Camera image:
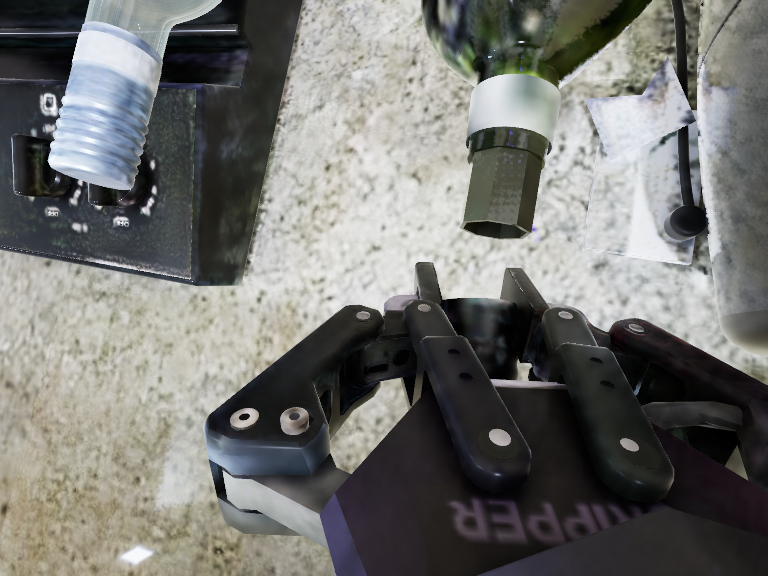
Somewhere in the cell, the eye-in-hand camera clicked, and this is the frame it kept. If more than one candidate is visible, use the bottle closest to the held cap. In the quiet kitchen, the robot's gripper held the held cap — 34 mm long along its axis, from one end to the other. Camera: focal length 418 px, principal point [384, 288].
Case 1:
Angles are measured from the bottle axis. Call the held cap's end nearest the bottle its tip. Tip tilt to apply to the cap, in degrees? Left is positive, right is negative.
-9°
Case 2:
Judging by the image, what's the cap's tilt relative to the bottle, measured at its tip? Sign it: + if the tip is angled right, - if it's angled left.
-9°
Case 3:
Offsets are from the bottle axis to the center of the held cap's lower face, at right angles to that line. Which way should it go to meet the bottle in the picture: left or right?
Right
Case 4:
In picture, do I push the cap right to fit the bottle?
Yes
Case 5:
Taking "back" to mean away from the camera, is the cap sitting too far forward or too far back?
too far back
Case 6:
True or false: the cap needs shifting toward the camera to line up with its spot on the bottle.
True
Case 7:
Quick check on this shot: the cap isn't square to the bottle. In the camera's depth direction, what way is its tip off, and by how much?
Away from the camera, 5°
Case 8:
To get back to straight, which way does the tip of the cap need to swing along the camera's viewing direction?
Toward the camera
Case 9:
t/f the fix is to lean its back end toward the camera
false
